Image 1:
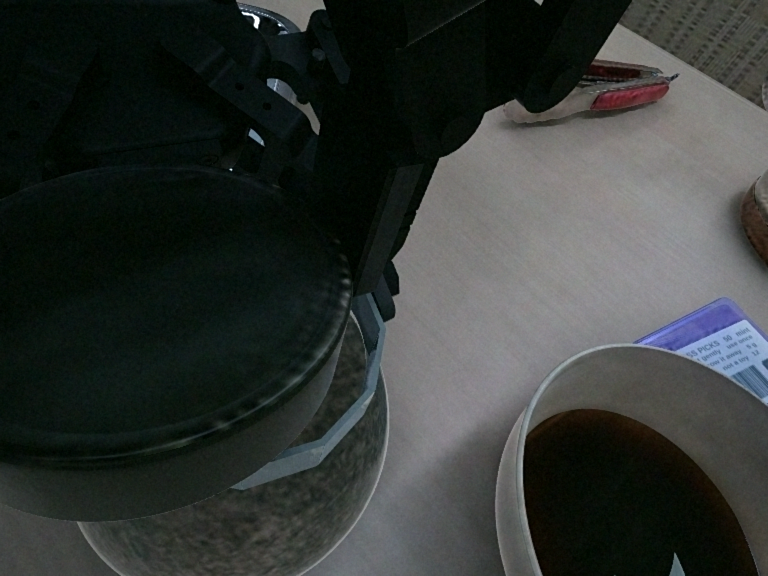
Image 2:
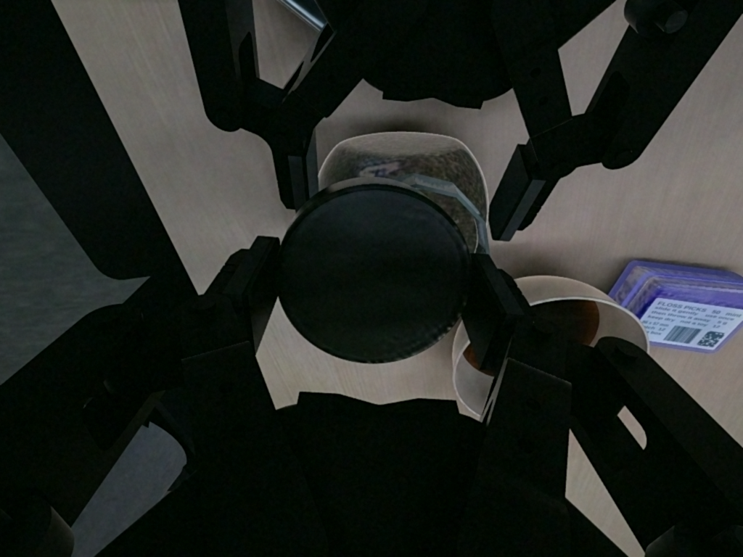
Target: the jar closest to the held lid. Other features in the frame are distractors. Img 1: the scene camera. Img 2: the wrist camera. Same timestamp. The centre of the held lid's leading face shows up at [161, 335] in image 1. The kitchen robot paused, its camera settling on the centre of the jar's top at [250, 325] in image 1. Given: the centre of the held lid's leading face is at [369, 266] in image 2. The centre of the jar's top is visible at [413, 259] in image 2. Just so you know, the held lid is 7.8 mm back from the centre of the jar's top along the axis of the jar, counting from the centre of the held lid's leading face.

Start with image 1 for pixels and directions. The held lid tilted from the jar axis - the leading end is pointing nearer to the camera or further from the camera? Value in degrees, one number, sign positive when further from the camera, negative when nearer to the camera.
-9
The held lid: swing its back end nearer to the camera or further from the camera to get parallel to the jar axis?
nearer
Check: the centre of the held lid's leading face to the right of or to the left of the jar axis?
left
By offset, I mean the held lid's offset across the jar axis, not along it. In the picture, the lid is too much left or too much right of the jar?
Too much left
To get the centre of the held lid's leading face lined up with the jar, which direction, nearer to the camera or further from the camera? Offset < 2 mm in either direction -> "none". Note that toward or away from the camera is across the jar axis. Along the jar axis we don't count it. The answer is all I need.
further
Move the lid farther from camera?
Yes
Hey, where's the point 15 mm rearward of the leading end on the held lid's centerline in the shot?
[146, 278]
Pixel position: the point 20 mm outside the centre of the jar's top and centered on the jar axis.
[250, 269]
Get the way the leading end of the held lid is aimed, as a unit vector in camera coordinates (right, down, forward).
[-0.16, 0.70, 0.70]
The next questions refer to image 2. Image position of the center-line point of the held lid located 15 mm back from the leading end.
[370, 283]
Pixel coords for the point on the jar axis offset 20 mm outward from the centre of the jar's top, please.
[418, 287]
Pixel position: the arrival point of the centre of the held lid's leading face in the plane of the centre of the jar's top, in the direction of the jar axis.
[370, 256]
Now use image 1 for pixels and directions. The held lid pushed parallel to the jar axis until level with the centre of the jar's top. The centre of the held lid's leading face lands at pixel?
[167, 354]
